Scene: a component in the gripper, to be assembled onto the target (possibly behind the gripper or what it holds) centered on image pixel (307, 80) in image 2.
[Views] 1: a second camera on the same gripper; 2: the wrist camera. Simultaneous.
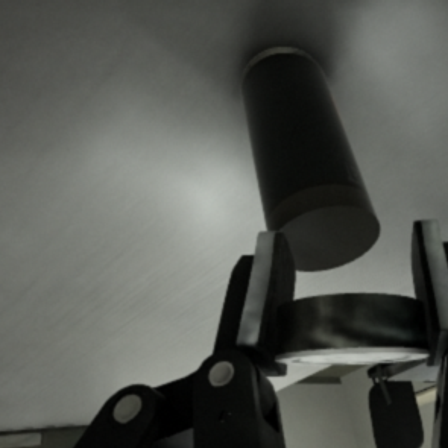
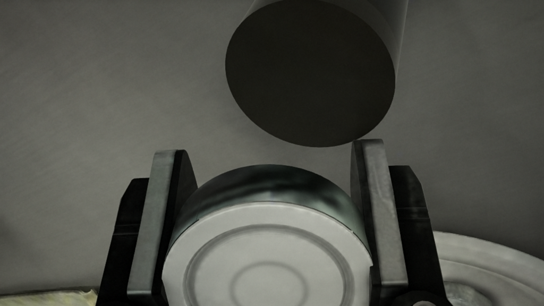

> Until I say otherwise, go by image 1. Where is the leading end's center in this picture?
(351,311)

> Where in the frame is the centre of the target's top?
(327,242)

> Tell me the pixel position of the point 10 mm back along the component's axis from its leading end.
(352,348)

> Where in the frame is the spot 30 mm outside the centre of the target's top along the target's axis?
(348,317)

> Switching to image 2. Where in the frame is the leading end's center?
(270,247)

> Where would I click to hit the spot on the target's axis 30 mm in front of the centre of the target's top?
(275,164)

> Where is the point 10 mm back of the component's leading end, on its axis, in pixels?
(269,281)

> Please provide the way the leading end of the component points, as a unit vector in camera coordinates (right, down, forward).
[0.02, -0.51, 0.86]

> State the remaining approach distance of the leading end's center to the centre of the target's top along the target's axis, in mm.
35 mm

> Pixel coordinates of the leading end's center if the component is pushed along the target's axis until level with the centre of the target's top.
(305,141)

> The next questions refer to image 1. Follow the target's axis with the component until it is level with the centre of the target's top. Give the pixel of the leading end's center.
(322,211)

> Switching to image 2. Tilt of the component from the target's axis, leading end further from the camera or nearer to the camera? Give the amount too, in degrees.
14° further

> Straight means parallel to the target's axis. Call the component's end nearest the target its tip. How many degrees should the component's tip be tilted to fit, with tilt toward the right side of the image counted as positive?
10°

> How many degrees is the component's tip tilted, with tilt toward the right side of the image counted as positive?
-10°

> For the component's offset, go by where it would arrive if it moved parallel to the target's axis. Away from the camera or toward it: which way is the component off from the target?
away

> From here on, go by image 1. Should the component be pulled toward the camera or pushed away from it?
pushed

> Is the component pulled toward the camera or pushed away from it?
pulled
